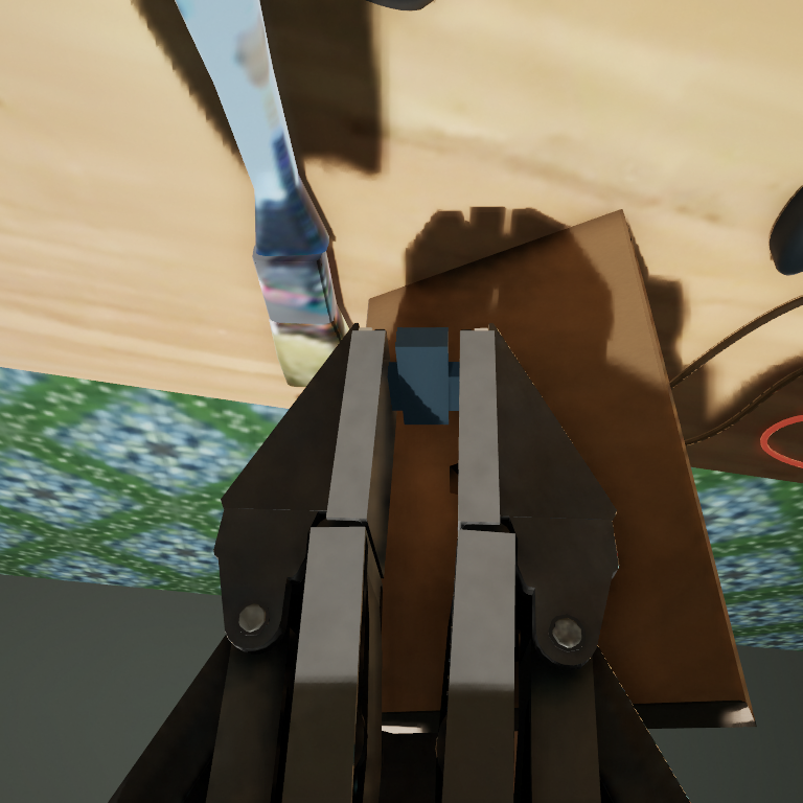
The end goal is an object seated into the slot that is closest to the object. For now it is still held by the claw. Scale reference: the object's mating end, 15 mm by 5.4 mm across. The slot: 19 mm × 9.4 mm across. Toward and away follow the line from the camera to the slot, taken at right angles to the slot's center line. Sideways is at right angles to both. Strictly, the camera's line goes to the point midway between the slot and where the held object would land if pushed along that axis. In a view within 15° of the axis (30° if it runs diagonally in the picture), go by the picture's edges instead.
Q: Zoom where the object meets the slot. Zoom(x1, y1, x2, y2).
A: zoom(270, 310, 590, 630)
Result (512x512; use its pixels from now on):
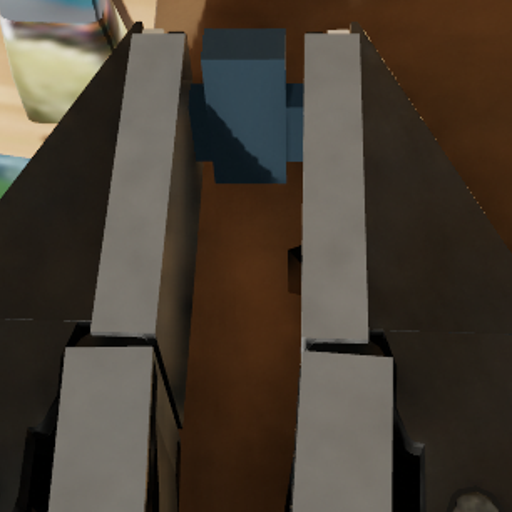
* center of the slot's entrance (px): [346, 262]
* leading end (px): [251, 167]
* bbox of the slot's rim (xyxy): [287, 225, 410, 297]
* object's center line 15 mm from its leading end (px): [246, 92]
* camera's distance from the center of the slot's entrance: 14.7 cm
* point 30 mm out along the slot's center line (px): [257, 159]
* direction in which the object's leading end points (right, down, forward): [0.07, 0.59, 0.80]
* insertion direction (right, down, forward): [0.47, 0.51, 0.72]
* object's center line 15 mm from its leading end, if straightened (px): [194, 103]
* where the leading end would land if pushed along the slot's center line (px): [335, 262]
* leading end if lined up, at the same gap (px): [263, 166]

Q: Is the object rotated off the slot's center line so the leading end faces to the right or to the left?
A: left

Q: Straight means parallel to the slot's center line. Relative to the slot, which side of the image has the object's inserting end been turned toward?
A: Left

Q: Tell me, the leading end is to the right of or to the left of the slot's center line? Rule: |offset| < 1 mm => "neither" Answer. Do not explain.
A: left

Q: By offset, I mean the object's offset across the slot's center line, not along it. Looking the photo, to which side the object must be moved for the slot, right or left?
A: Right

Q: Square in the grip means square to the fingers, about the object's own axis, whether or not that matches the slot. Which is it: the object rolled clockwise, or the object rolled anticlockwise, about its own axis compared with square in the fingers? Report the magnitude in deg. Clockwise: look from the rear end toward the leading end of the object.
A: 1° anticlockwise

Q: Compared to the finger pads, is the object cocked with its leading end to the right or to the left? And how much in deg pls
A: 0°

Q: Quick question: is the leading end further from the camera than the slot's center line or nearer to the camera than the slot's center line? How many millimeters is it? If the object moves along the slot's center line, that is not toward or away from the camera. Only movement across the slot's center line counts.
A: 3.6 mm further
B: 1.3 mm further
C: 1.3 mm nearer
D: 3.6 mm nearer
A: B

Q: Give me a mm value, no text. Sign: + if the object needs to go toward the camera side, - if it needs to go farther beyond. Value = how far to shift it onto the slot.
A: 1.3
